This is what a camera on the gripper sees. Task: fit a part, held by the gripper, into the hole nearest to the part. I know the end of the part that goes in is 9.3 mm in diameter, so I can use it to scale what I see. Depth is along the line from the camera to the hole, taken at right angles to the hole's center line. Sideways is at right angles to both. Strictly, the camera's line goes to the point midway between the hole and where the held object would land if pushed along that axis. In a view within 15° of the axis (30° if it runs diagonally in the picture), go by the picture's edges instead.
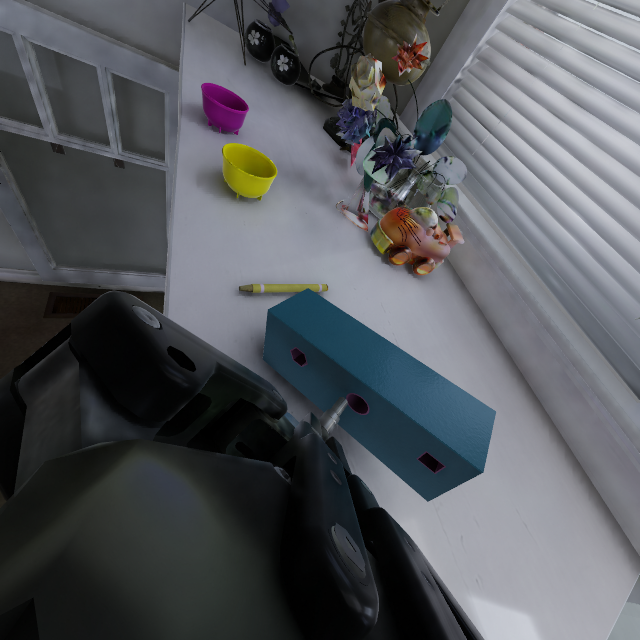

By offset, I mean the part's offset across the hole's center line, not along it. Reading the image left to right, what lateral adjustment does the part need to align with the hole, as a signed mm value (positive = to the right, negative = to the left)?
+7 mm
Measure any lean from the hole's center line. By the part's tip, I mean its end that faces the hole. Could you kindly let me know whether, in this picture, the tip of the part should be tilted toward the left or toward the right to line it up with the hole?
The tip should be tilted toward the right.
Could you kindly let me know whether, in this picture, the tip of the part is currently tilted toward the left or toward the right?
The tip is tilted toward the left.
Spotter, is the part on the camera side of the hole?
Yes
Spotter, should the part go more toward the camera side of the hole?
No
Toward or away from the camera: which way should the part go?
Away from the camera
